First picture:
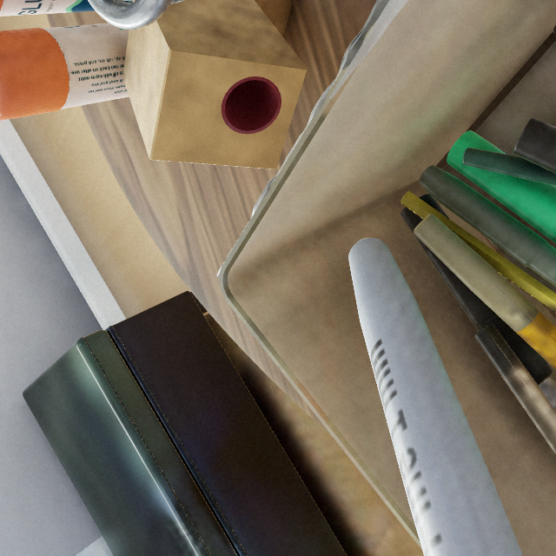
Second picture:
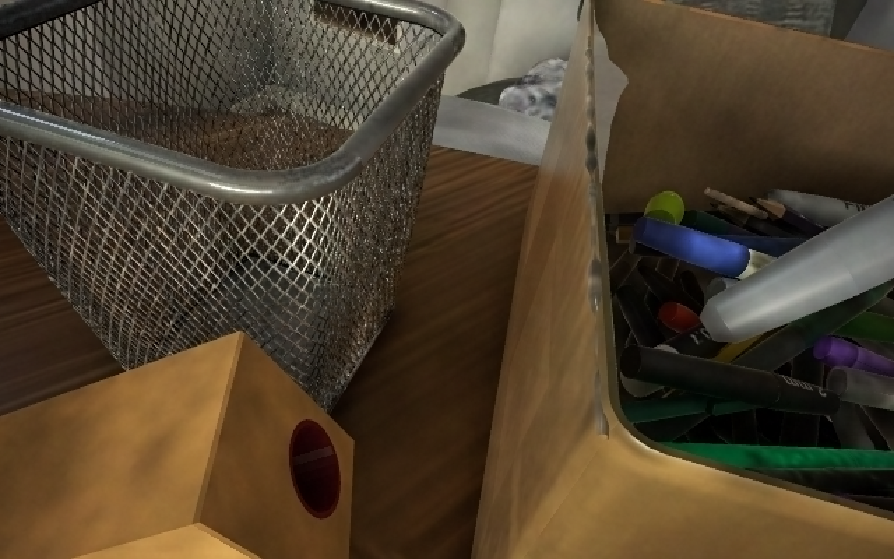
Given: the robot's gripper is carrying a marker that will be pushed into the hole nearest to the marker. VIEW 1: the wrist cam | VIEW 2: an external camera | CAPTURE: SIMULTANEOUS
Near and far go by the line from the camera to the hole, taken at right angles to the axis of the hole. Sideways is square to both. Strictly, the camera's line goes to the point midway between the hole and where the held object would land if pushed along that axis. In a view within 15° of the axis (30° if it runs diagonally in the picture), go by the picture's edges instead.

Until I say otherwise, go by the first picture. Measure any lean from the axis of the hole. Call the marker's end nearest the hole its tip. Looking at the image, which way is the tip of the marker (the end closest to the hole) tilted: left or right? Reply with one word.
right
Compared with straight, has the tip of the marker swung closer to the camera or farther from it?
farther
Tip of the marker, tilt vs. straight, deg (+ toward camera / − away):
-11.4°
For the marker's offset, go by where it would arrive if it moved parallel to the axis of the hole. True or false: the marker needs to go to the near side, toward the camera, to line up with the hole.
False
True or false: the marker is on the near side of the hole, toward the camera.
True
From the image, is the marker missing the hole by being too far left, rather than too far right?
No
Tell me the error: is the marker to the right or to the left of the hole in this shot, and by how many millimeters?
To the right, 5.8 millimeters
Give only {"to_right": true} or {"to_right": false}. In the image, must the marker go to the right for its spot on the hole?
{"to_right": false}
